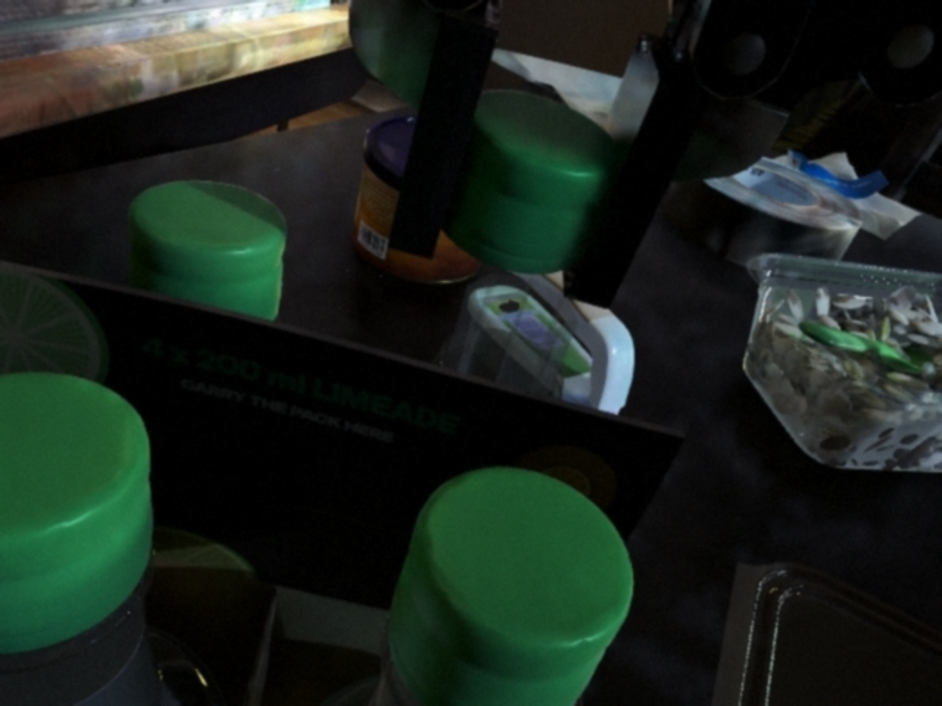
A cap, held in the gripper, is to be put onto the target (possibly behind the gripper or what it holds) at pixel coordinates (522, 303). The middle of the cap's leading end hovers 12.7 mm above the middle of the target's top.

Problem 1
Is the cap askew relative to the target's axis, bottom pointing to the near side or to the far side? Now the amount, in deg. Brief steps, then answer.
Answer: Bottom at [507, 228]
10 mm back along its center line: [526, 176]
If it were straight, that would be at [523, 172]
The difference has a component of 2.0 px to the near side
At about 2.28 px/mm, that's 2.0 / 2.28 = 0.9 mm
Its rear end leans asin(0.9 / 10) = 5° that way, so its bottom points to the far side
Answer: far side, 5°
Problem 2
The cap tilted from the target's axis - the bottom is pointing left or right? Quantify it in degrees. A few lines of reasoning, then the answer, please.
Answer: Bottom at [507, 228]
10 mm back along its center line: [526, 176]
If it were straight, that would be at [523, 172]
The difference has a component of 3.9 px right
At about 6.32 px/mm, that's 3.9 / 6.32 = 0.6 mm
Its rear end leans asin(0.6 / 10) = 3° that way, so its bottom points left
Answer: left, 3°
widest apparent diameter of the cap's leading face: 151 px
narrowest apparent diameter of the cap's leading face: 77 px
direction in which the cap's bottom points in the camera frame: [-0.27, 0.72, 0.64]
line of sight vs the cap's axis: 60°
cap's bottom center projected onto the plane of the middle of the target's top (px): [488, 292]
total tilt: 6°
